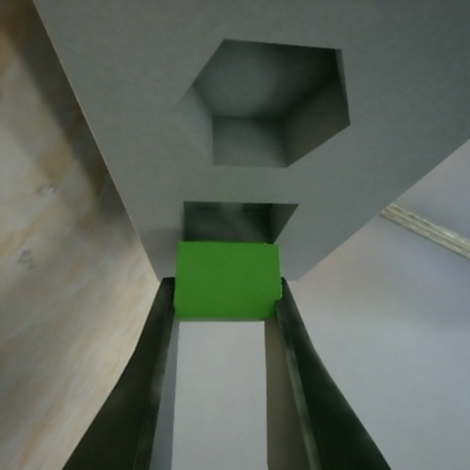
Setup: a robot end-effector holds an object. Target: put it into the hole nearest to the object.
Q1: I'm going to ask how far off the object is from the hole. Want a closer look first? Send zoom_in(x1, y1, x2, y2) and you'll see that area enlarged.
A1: zoom_in(120, 130, 370, 380)
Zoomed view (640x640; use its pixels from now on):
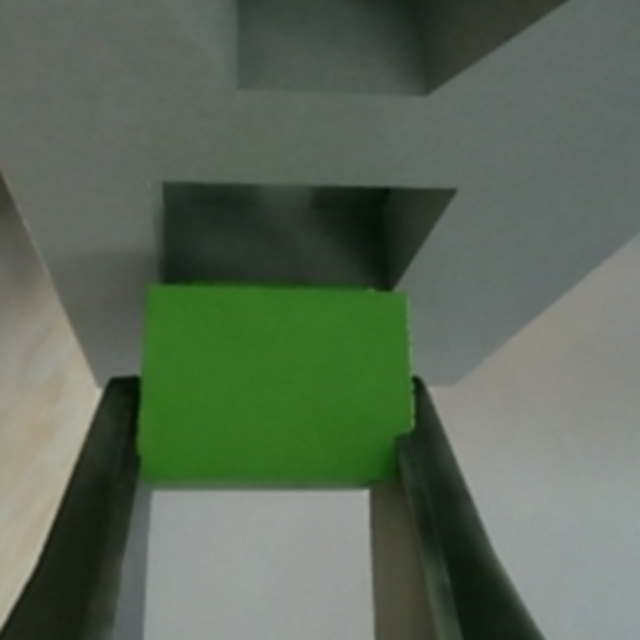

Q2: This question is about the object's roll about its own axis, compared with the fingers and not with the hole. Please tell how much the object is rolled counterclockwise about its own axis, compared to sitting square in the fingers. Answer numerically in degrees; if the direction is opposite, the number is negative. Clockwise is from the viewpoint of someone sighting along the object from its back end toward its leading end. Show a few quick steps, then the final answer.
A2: Across its leading end, its midline runs from x=172, y=306 to x=360, y=311
Square in the fingers, that would run from x=172, y=307 to x=361, y=311
So it's rolled about 1° clockwise
Answer: -1

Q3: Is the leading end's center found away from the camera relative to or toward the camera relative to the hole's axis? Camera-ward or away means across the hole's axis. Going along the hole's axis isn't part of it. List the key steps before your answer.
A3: Leading end at x=268, y=309, hole at x=290, y=248
Gap along the axis ≈ 3.4 mm
Pushed straight in, it lands at x=267, y=286
Its miss has a component of 36.7 px away from the camera
Scale that way ≈ 2.87 px/mm
Offset = 36.7 / 2.87 = 12.8 mm
Answer: away

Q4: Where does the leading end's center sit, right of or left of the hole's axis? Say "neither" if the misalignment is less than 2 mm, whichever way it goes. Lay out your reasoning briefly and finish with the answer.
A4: Leading end at x=268, y=309, hole at x=290, y=248
Gap along the axis ≈ 3.4 mm
Pushed straight in, it lands at x=267, y=286
Its miss has a component of 23.9 px left
Scale that way ≈ 7.5 px/mm
Offset = 23.9 / 7.5 = 3.2 mm
Answer: left

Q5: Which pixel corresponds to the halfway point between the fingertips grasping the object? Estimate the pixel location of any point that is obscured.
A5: x=263, y=435

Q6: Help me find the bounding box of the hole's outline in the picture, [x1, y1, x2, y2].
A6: [148, 181, 459, 296]

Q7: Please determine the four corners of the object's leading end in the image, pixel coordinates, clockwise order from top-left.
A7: x=170, y=278, x=381, y=285, x=344, y=332, x=174, y=328

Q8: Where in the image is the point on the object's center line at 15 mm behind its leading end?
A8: x=267, y=418

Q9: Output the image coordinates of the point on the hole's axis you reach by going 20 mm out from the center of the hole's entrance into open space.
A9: x=296, y=405

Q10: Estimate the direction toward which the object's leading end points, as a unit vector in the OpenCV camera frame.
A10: [0.00, -0.95, 0.30]

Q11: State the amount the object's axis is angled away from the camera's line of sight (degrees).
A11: 75

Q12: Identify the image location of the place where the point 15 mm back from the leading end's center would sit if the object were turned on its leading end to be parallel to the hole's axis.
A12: x=270, y=416

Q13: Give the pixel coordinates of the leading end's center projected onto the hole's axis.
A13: x=291, y=273
